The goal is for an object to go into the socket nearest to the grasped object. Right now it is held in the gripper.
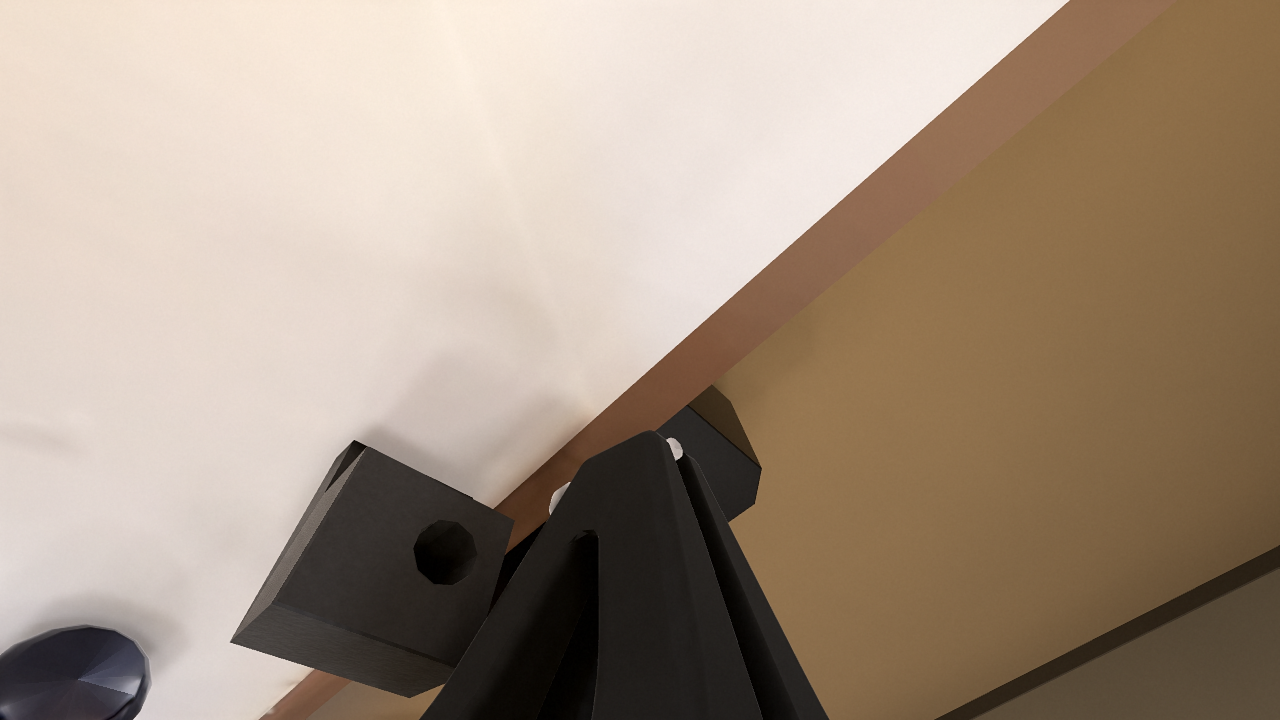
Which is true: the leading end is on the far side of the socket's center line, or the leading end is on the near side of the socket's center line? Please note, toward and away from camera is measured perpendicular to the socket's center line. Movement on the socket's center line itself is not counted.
far side
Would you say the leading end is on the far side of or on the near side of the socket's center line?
far side
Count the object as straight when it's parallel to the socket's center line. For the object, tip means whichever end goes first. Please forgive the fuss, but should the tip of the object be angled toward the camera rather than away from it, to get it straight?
Yes
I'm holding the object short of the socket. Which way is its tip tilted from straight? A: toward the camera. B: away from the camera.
B
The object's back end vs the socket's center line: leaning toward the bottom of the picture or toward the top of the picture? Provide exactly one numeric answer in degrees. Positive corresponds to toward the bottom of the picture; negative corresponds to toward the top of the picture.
1
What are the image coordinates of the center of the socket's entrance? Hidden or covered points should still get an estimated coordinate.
[446, 551]
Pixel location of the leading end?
[558, 512]
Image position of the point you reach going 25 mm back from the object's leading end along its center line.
[664, 450]
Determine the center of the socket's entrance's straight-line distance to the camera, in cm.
9.8 cm
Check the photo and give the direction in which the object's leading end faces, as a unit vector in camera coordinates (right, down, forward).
[-0.67, 0.50, 0.55]
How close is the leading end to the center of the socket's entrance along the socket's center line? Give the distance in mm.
18 mm
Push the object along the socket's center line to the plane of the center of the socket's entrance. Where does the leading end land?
[500, 549]
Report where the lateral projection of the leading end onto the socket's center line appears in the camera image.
[504, 511]
